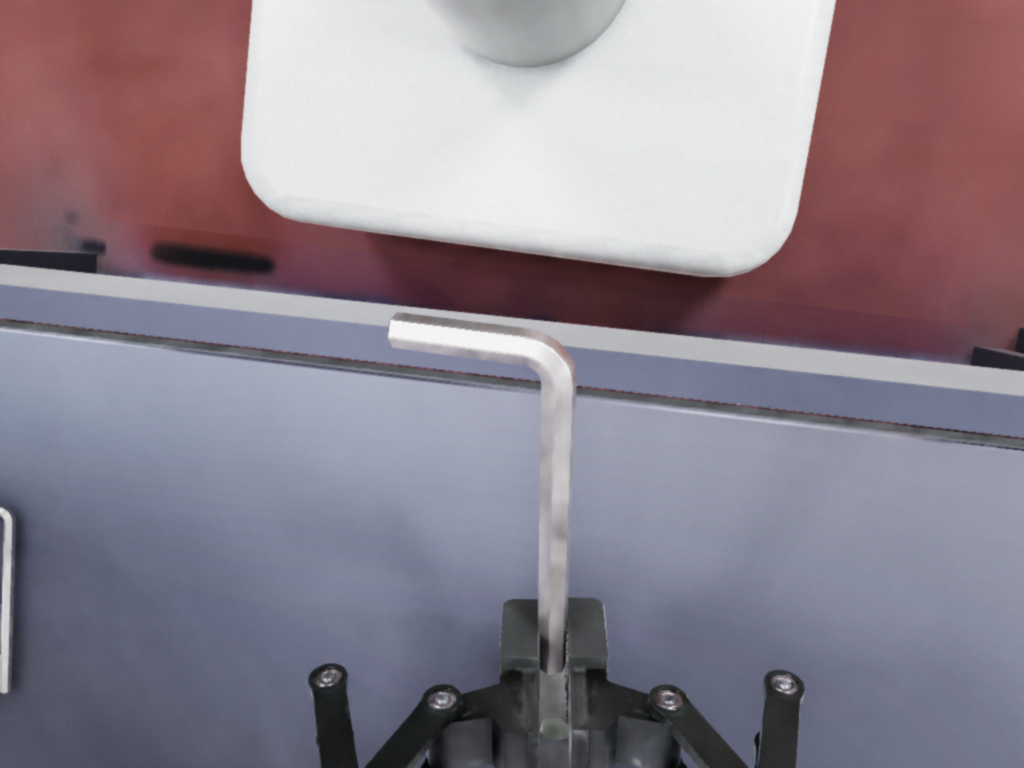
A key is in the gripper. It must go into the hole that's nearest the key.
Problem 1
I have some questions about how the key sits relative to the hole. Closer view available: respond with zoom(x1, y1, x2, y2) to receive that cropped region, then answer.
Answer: zoom(390, 468, 690, 768)
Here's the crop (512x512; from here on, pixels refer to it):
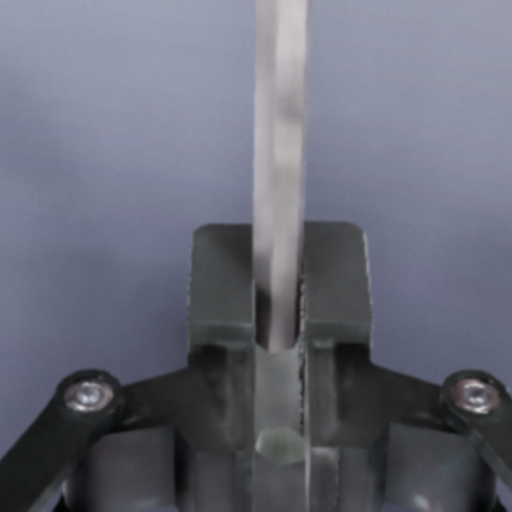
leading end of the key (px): (275, 335)
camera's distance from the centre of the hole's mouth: 20.5 cm
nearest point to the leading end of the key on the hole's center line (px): (296, 313)
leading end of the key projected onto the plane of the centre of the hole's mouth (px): (261, 470)
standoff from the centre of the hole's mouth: 21.3 mm
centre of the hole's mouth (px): (281, 445)
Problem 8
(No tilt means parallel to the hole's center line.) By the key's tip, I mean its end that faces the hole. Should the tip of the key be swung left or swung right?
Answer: It should be swung left.
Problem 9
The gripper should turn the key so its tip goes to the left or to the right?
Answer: So the tip goes to the left.
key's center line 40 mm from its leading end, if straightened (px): (305, 48)
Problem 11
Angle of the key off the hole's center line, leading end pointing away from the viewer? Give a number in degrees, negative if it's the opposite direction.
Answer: 11.9
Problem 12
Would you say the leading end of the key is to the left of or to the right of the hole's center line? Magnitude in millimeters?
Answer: left, 2.3 mm
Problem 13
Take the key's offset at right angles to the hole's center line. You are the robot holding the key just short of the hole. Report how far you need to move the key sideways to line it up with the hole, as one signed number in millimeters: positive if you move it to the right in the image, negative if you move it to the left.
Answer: +2.3 mm
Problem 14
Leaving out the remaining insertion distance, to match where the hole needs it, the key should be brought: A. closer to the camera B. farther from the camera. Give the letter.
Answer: B
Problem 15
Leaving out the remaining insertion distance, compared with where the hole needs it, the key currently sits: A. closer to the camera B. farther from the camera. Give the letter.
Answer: A
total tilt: 12.2 deg
